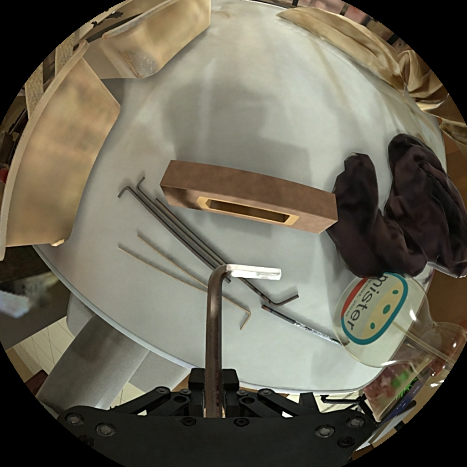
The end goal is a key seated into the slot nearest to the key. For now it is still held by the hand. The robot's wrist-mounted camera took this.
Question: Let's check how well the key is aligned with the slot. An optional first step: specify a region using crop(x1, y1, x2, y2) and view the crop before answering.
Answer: crop(140, 180, 400, 440)
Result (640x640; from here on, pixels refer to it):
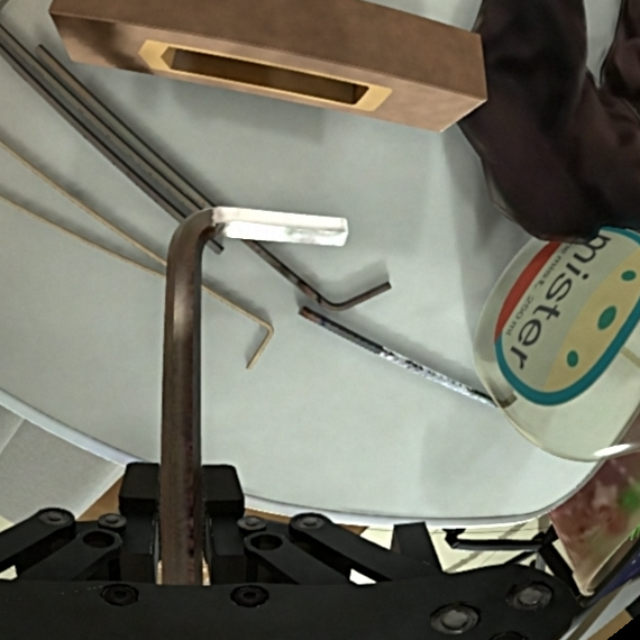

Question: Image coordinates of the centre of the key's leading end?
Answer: [260, 209]

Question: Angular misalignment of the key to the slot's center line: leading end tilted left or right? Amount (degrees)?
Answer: Left, 10°

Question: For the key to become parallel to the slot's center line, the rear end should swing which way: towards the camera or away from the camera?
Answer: Away

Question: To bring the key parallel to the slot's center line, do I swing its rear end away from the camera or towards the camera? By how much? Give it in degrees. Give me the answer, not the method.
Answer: Away, 19°

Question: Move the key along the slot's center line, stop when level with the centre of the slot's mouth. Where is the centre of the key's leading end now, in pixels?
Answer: [274, 114]

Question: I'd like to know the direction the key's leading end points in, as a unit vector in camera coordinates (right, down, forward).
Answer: [-0.02, -0.77, 0.63]

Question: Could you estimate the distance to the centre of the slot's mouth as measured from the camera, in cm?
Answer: 11.2 cm

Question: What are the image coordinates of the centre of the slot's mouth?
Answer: [263, 76]

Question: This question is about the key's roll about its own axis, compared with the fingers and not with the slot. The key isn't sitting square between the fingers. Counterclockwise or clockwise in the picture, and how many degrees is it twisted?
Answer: Clockwise, 3°

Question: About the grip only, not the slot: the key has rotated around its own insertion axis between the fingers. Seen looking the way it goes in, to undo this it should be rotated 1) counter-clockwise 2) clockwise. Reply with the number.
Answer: 1

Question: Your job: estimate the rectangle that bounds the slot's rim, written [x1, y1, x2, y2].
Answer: [160, 48, 369, 104]

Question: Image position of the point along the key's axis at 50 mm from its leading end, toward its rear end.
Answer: [269, 389]

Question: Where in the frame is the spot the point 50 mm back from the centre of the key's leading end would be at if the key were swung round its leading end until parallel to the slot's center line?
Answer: [230, 384]

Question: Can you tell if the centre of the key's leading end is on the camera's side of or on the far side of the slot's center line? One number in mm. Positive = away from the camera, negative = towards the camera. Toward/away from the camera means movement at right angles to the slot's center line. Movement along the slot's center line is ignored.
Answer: 23

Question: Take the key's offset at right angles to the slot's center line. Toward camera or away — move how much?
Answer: 23 mm toward the camera.

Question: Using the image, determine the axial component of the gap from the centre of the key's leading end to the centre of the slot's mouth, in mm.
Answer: 29 mm

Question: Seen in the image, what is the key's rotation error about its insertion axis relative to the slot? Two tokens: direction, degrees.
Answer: clockwise 2

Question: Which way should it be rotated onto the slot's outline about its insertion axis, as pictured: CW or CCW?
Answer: CCW
